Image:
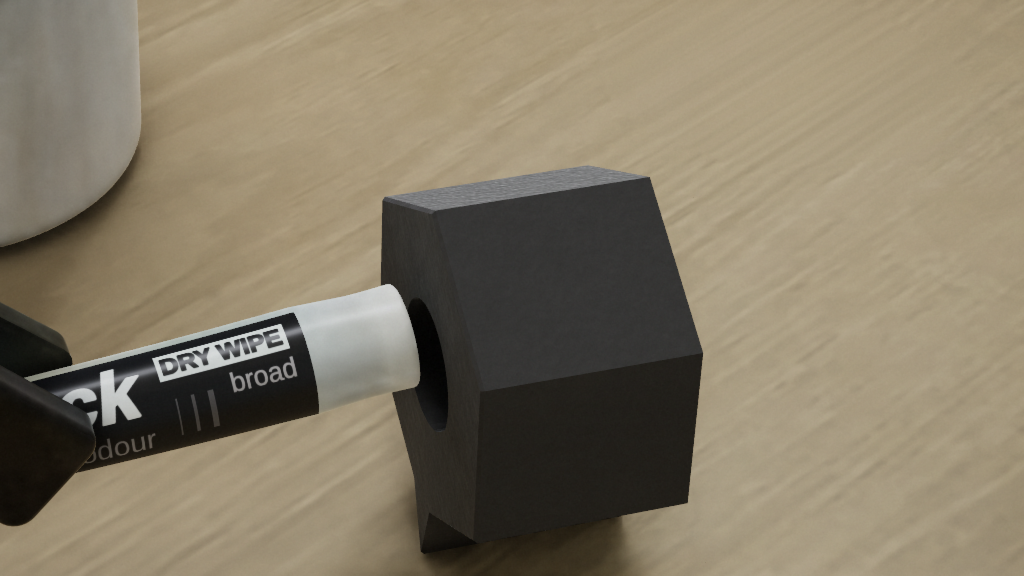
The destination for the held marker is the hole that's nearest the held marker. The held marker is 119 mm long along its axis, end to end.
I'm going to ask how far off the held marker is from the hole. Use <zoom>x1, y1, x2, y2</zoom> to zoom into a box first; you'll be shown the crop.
<zoom>0, 46, 530, 576</zoom>
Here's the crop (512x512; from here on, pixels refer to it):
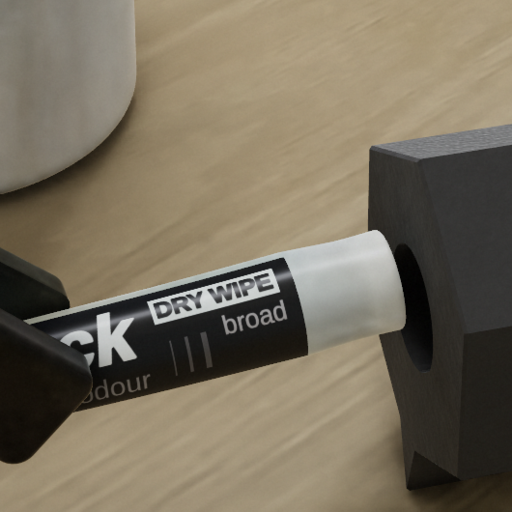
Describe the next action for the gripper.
Tilt the held marker's rear end 4° up in the image and 2° closer to the camera, pivoting on its leading end. Move the held marker 0.6 cm down in the image and 0.3 cm farther from the camera. Then slide it straight in.
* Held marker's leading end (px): [390, 280]
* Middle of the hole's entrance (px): [412, 309]
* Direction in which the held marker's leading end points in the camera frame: [0.94, -0.23, 0.24]
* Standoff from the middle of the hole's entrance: 0.4 cm
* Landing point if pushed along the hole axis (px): [410, 276]
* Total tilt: 5°
